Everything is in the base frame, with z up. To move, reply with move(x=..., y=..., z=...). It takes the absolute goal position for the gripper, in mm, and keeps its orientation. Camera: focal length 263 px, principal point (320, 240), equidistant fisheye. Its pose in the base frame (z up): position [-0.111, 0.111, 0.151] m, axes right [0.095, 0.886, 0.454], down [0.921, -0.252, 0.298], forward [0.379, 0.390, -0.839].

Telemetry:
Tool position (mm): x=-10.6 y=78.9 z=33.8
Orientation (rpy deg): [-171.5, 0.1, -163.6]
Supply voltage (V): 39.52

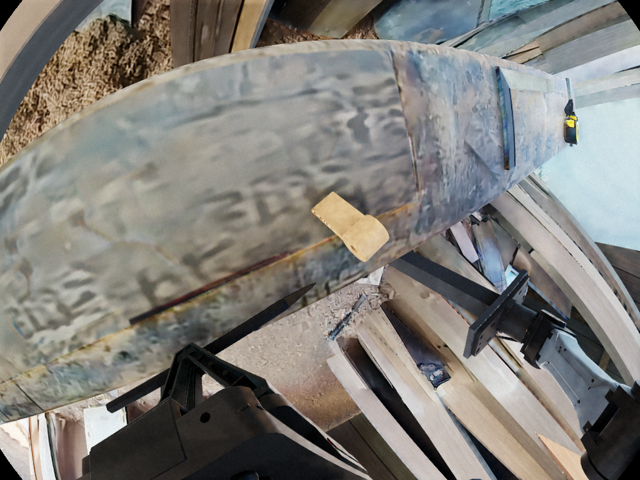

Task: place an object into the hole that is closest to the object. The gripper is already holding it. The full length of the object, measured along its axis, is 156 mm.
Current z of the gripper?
33.8

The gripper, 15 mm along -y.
move(x=-10.6, y=63.9, z=33.8)
